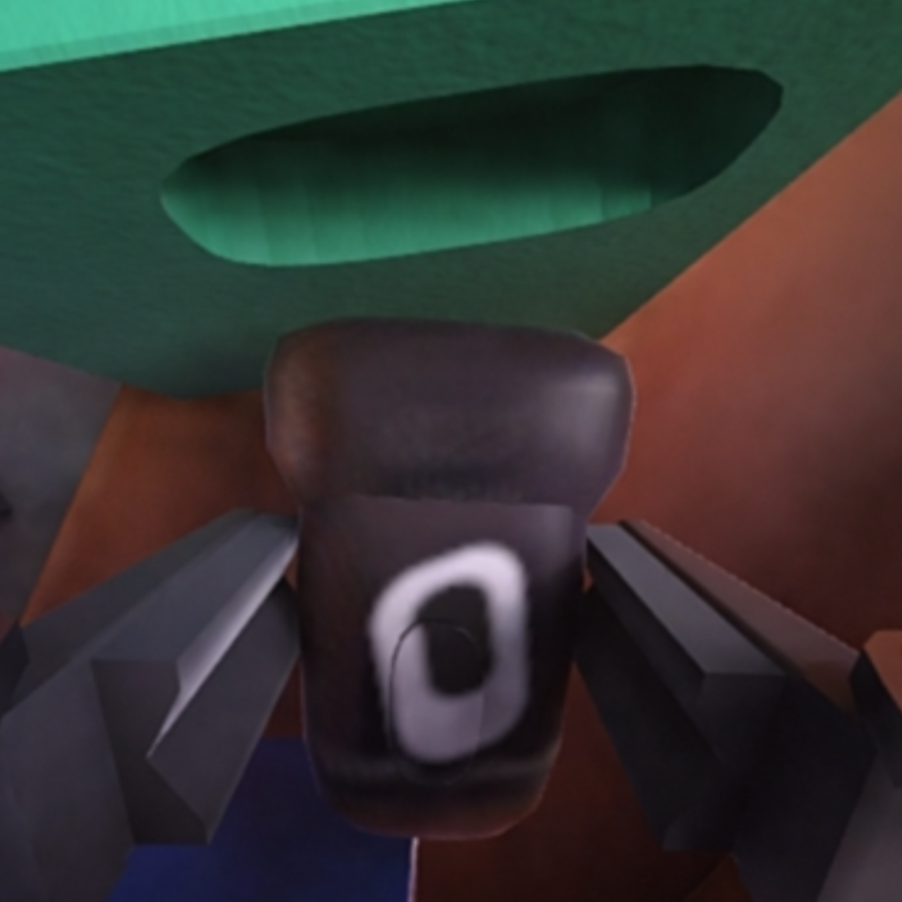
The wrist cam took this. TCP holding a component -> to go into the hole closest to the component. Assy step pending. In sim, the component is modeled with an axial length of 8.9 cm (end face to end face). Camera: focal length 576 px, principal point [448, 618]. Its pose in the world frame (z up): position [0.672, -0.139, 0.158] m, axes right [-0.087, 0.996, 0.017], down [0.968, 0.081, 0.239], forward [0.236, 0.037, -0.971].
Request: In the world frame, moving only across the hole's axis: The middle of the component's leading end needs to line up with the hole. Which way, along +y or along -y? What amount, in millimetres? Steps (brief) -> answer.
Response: Move right ≈ 3.2 mm, along [-0.22, 0.97, 0.07]
Move to the far side ≈ -25.2 mm, along [-0.02, 0.07, -1.00]
y: 3.2 × 0.97 + -25.2 × 0.07 = 1.3 mm
=> 1.3 mm +y
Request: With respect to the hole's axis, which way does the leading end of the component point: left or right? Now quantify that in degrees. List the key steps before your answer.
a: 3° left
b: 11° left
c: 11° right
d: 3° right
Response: Leading end at [454, 327]
50 mm back along its center line: [437, 637]
If it were straight, that would be at [494, 649]
The difference has a component of 56.9 px left
At about 5.75 px/mm, that's 56.9 / 5.75 = 9.9 mm
Its back end leans asin(9.9 / 50) = 11° that way, so its leading end points right
=> c
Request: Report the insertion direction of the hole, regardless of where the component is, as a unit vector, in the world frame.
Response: [-0.97, -0.22, 0.00]
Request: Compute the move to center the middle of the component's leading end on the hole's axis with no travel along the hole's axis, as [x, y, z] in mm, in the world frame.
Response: [-0.3, 1.3, 25.3]
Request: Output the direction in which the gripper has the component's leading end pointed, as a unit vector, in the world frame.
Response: [-0.99, -0.03, 0.14]
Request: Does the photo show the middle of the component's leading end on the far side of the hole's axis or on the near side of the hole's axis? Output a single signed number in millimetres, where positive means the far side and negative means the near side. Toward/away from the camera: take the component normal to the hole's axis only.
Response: +25.2
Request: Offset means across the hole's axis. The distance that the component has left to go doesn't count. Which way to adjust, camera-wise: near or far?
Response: Near.
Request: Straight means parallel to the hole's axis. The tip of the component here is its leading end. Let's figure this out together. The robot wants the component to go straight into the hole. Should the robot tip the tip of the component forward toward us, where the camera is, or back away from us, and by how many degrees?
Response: Back away from us, 7 degrees.
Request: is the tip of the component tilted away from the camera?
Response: no
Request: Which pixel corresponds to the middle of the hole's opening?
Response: [464, 188]
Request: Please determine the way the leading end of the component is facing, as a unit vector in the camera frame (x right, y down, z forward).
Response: [0.06, -0.93, -0.37]
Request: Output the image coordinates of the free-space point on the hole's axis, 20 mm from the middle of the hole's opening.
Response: [488, 395]
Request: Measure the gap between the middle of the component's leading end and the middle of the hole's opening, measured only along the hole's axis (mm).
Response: 6.9
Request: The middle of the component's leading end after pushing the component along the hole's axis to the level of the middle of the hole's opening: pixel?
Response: [447, 275]
